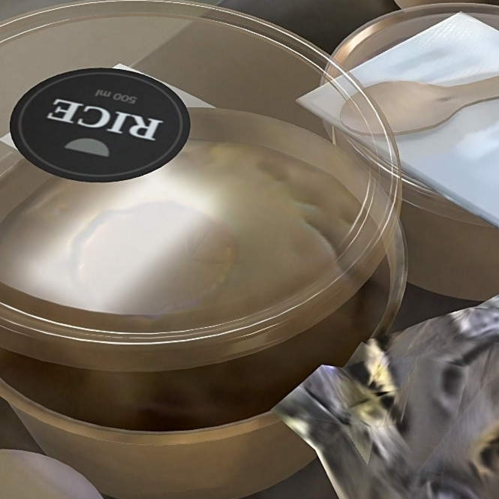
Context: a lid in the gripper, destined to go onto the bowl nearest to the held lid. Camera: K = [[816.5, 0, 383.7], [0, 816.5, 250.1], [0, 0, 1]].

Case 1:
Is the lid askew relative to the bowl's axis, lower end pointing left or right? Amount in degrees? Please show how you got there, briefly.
Lower end at (156, 156)
10 mm back along its center line: (155, 131)
If it were straight, that would be at (152, 129)
The difference has a component of 2.5 px right
At about 3.58 px/mm, that's 2.5 / 3.58 = 0.7 mm
Its upper end leans asin(0.7 / 10) = 4° that way, so its lower end points left
Answer: Left, 4°

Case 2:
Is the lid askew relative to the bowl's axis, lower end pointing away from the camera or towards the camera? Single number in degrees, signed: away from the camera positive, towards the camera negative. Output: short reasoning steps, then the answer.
Lower end at (156, 156)
10 mm back along its center line: (155, 131)
If it were straight, that would be at (152, 129)
The difference has a component of 1.3 px towards the camera
At about 2.19 px/mm, that's 1.3 / 2.19 = 0.6 mm
Its upper end leans asin(0.6 / 10) = 3° that way, so its lower end points away from the camera
Answer: 3

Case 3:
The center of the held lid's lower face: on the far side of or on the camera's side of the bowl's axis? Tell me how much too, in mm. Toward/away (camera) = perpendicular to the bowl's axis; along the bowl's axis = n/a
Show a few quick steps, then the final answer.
Lower end at (156, 156), bowl at (186, 242)
Gap along the axis ≈ 32.4 mm
Pushed straight on, it lands at (166, 231)
Its miss has a component of 12.4 px away from the camera
Scale that way ≈ 2.21 px/mm
Offset = 12.4 / 2.21 = 5.6 mm
Answer: Far side, 5.6 mm
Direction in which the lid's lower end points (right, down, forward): [-0.18, 0.64, 0.75]
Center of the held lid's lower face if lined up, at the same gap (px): (177, 166)
